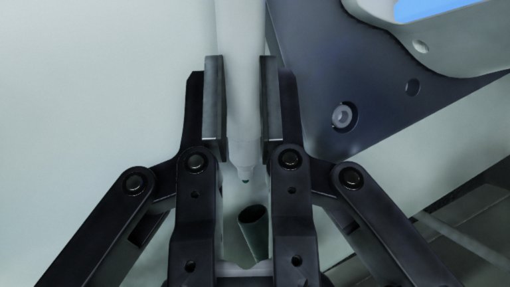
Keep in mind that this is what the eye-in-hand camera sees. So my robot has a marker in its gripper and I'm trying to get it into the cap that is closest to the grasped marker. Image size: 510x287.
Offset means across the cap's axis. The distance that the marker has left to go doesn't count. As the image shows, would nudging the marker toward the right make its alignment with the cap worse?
Yes

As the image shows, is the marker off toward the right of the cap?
Yes

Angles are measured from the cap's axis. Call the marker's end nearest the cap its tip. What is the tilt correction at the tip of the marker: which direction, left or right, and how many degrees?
Right, 16°

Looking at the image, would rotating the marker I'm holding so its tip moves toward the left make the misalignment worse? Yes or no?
Yes

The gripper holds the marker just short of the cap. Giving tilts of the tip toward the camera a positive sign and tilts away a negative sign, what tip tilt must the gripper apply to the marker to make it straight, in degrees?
+16°

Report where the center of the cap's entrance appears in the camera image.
[252, 213]

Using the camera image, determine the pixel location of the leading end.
[245, 182]

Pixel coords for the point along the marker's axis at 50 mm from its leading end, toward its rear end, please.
[243, 92]

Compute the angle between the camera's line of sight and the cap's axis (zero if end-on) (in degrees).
58°

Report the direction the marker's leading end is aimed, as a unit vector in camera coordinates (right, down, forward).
[0.00, 0.83, 0.56]

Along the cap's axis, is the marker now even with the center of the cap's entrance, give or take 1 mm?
no

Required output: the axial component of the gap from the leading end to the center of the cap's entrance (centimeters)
1.79 cm

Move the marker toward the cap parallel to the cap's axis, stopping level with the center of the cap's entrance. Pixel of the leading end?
[257, 209]
